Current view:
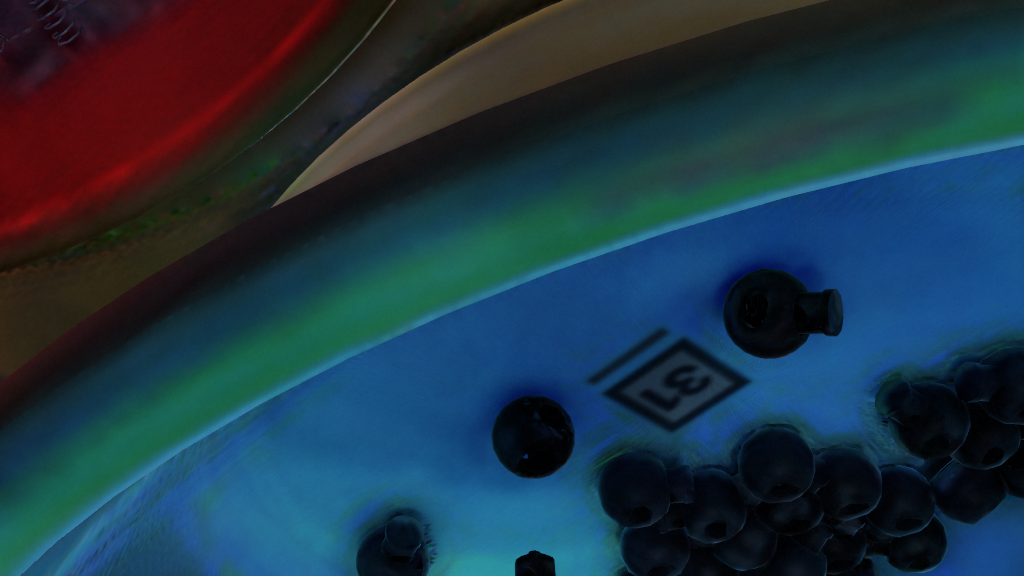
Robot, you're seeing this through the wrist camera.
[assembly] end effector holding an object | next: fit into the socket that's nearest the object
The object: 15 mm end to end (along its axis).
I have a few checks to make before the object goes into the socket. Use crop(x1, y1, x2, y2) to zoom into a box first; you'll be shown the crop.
crop(430, 386, 620, 576)
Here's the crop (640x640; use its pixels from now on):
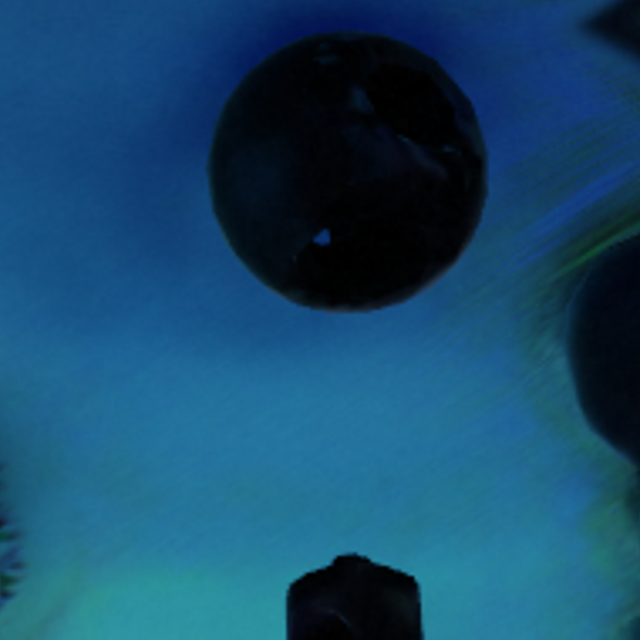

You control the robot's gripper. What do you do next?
Swing the object's tail end 6° to the right and 3° toward the viewer, pivoting on its leading end. Shift the object 4.2 mm to the right and 4.6 mm toward the viewer. Then slide it straight in.
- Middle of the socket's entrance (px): [364, 260]
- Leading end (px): [351, 562]
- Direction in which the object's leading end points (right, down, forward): [-0.04, -0.76, 0.64]
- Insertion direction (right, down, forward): [-0.14, -0.72, 0.68]
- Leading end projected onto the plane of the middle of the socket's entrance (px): [307, 311]
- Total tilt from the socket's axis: 7°
